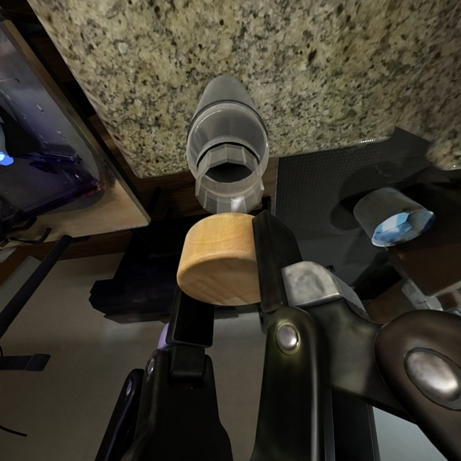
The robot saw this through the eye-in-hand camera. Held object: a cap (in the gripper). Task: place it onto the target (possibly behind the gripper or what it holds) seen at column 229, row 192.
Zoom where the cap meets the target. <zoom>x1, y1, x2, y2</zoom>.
<zoom>140, 70, 380, 310</zoom>
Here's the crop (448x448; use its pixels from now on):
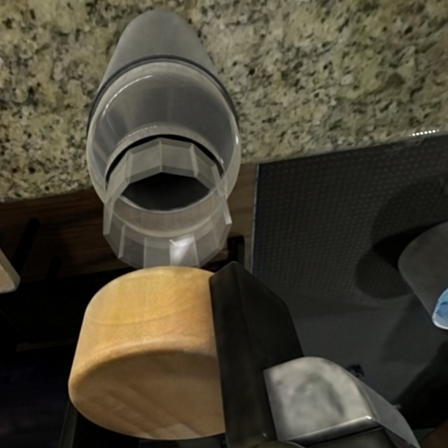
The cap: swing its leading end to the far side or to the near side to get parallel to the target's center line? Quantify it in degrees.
1.5° to the near side
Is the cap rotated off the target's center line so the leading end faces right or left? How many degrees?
1.5° right
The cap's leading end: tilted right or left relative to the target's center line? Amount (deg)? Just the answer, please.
1.5° right
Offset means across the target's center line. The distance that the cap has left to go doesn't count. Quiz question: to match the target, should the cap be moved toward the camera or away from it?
Toward it
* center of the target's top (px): (166, 228)
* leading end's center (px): (170, 329)
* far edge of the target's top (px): (168, 275)
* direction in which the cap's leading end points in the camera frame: [0.00, -0.72, 0.69]
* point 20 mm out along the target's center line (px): (168, 268)
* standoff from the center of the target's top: 33.1 mm
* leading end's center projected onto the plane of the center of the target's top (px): (167, 256)
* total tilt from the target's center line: 2.1°
